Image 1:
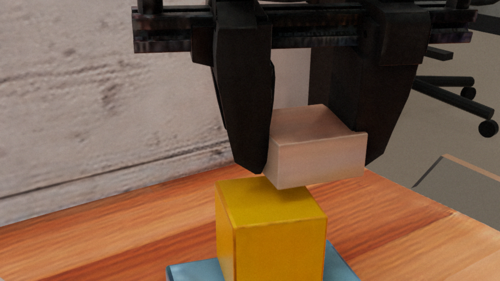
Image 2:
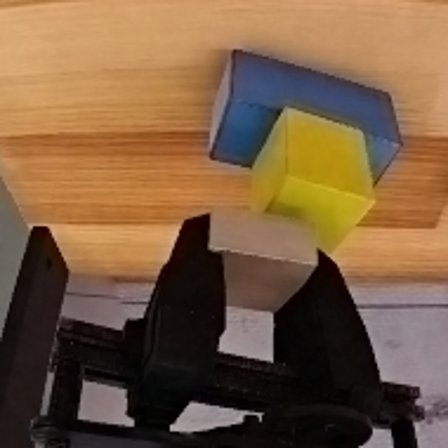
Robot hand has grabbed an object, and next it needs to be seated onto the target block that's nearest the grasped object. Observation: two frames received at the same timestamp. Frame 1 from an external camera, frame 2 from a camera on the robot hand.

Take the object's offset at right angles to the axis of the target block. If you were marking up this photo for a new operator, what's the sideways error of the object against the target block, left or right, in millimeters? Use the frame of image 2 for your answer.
Left, 17 mm
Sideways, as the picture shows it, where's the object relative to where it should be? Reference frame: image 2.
Too far left
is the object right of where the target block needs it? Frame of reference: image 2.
no
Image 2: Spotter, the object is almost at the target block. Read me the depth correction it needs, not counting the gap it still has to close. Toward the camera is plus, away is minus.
+5 mm
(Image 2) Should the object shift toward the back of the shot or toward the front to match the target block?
Toward the front
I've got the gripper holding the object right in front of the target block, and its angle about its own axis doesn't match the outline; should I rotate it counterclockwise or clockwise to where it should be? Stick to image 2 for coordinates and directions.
Rotate it 7° clockwise.
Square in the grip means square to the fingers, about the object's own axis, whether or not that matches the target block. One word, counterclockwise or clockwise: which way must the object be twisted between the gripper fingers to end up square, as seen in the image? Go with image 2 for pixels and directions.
clockwise
